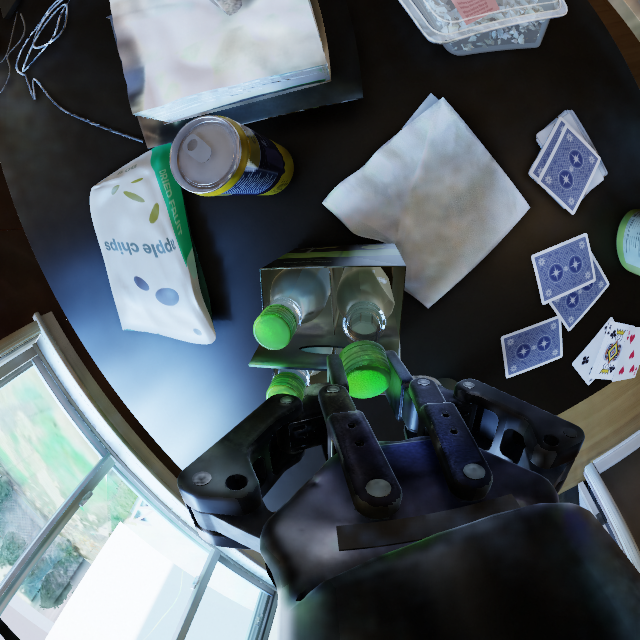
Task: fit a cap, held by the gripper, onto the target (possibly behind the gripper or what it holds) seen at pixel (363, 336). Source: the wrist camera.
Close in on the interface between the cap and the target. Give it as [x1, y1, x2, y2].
[320, 290, 420, 390]
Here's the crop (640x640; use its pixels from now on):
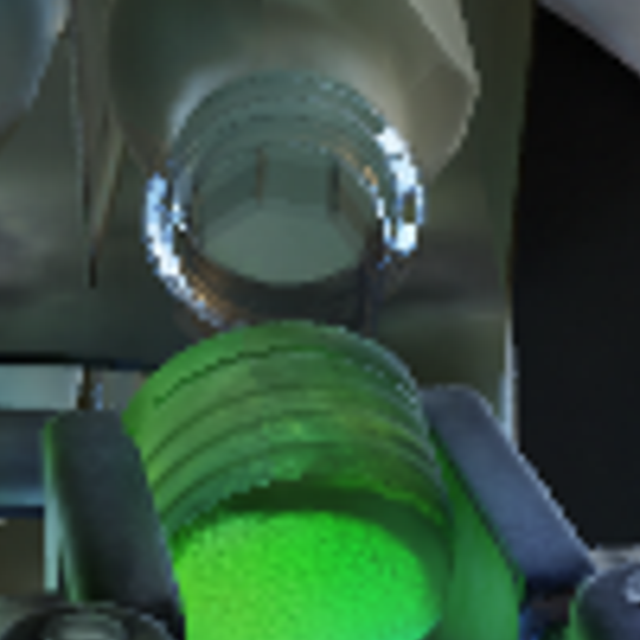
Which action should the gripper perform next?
Tilt the cap's tail end 11.7 degrees to the left and 15.2 degrees nearer to the camera, pivoting on its leading end. Then guide it straight on.
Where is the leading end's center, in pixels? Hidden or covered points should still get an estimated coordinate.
[267, 438]
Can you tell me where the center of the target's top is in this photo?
[279, 296]
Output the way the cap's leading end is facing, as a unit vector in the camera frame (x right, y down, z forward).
[-0.06, -0.60, 0.80]
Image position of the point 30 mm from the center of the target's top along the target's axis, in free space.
[270, 450]
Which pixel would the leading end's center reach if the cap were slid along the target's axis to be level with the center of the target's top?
[276, 301]
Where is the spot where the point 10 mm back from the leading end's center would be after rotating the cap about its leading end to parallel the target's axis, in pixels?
[263, 499]
